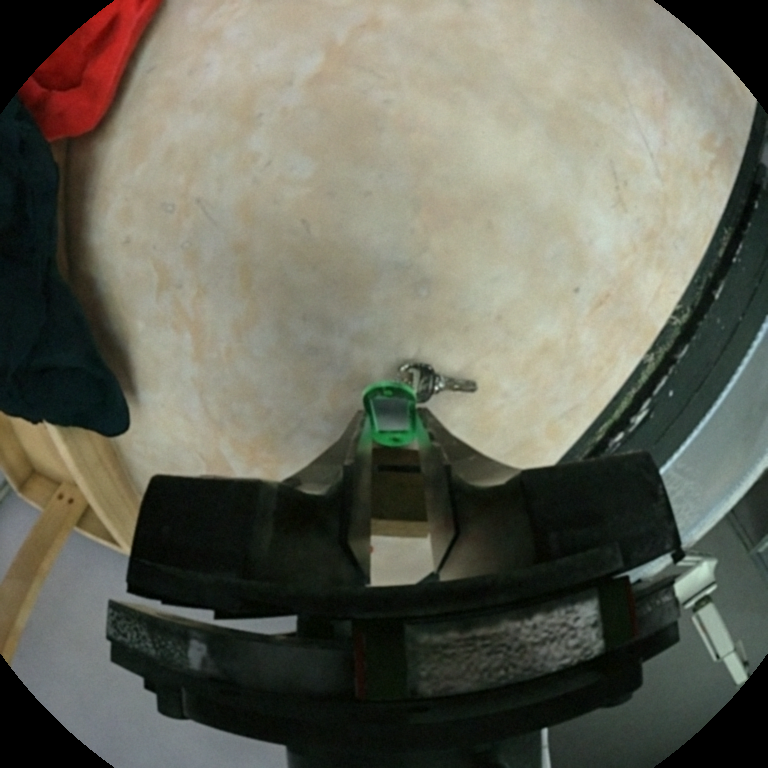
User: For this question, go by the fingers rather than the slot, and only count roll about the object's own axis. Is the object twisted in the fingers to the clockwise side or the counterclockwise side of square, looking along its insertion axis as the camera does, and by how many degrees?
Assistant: the clockwise side, 5 degrees
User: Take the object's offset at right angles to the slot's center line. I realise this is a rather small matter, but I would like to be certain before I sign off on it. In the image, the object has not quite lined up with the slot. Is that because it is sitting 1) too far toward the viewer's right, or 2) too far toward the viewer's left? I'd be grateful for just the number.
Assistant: 2
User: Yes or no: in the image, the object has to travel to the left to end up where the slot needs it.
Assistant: No
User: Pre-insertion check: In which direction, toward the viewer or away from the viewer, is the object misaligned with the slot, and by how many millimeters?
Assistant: Away from the viewer, 9 mm
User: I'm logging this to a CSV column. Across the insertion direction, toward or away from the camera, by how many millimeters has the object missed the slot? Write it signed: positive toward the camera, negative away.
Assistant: -9
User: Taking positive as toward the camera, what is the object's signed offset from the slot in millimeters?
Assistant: -9 mm
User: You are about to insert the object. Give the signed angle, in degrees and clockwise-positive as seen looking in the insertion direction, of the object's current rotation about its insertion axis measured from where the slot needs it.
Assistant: -2°
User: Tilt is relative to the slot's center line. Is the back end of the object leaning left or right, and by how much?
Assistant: Left, 2°
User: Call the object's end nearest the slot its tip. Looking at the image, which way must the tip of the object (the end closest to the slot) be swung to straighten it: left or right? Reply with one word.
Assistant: left
